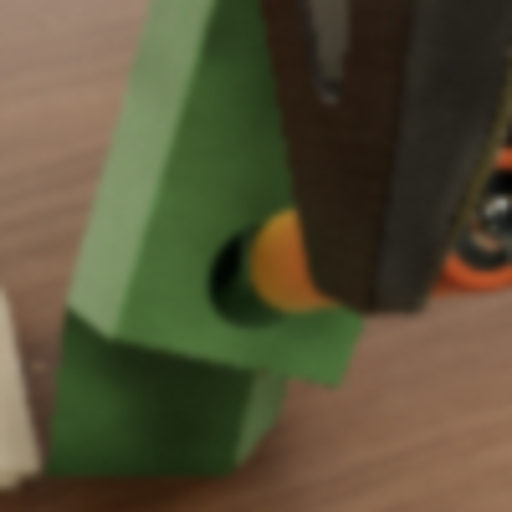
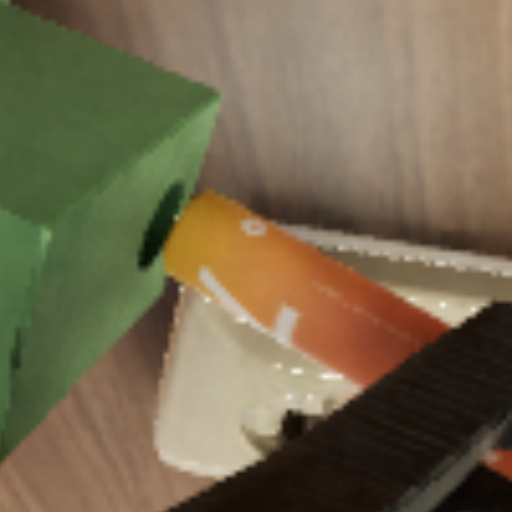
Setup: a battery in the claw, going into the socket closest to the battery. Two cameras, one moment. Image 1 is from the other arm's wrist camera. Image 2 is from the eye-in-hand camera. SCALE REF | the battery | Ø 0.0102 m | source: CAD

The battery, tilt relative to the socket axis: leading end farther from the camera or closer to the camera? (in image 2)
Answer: Farther
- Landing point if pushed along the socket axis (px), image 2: [157, 217]
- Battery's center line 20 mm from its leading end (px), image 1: [372, 245]
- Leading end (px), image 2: [187, 230]
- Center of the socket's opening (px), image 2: [161, 225]
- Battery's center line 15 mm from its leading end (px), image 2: [305, 299]

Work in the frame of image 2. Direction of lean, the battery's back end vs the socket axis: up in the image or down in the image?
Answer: Down

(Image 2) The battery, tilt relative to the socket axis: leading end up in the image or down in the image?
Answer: Up
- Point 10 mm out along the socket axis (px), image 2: [243, 261]
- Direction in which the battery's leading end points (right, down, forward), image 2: [-0.82, -0.49, 0.29]
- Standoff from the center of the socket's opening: 4 mm

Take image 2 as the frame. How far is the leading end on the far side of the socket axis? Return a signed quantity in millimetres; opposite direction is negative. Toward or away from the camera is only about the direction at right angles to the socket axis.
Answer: -3
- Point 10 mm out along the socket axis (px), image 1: [288, 289]
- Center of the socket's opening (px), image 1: [258, 277]
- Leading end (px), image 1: [296, 260]
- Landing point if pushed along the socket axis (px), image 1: [285, 257]

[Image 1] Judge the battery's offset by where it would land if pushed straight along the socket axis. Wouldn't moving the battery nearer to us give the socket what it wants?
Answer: Yes

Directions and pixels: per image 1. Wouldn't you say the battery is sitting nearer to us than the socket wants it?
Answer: No
